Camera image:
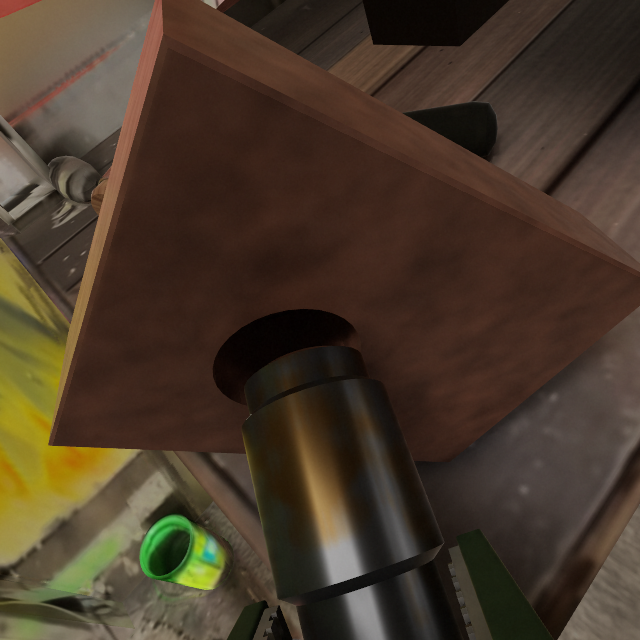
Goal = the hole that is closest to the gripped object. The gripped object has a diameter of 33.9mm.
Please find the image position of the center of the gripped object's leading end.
(302,368)

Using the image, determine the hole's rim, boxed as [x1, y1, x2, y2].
[212, 309, 360, 408]

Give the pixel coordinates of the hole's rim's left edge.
(215,384)

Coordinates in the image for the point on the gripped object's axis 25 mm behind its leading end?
(333,472)

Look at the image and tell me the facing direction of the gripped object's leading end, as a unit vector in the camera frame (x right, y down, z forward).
[-0.29, -0.85, 0.44]

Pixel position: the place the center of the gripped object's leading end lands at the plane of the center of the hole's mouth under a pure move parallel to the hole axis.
(298,356)

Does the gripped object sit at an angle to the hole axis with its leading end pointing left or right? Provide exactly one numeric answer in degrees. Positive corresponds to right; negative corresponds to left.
-0.8

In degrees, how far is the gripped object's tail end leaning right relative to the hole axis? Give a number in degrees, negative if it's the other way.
+0.8

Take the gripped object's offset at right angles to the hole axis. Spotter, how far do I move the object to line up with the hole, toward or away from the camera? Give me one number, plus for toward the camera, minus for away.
-1.7 mm

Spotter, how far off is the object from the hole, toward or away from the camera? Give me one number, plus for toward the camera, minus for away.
+1.7 mm

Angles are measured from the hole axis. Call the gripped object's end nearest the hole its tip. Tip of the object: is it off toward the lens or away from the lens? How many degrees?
Toward the lens, 15.9°

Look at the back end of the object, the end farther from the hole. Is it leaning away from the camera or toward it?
Away

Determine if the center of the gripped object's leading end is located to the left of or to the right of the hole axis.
Right

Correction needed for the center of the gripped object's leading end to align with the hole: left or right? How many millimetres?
2.7 mm left

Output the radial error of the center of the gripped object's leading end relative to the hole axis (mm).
3.2
